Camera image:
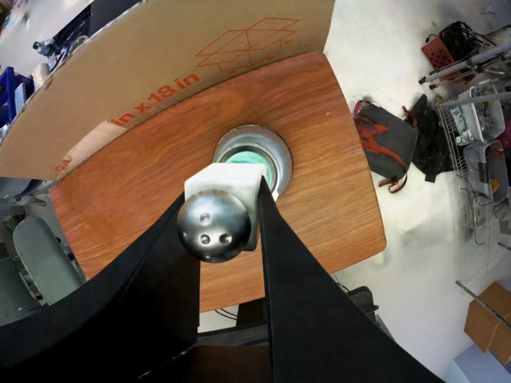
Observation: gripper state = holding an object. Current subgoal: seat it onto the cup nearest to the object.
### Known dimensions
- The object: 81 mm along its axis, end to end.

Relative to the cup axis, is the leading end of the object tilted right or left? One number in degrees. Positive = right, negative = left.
1
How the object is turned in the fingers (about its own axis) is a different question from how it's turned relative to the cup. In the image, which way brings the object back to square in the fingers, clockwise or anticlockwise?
anticlockwise
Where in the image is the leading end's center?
(238, 190)
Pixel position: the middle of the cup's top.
(238, 188)
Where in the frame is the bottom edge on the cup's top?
(239, 216)
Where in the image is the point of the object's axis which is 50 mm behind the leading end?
(223, 211)
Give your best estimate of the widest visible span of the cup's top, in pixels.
57 px
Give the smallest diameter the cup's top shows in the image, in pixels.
55 px
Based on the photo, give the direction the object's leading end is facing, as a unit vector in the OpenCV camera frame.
[0.05, -0.19, 0.98]
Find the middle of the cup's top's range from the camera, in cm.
15.1 cm
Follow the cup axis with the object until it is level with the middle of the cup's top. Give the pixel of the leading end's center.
(239, 188)
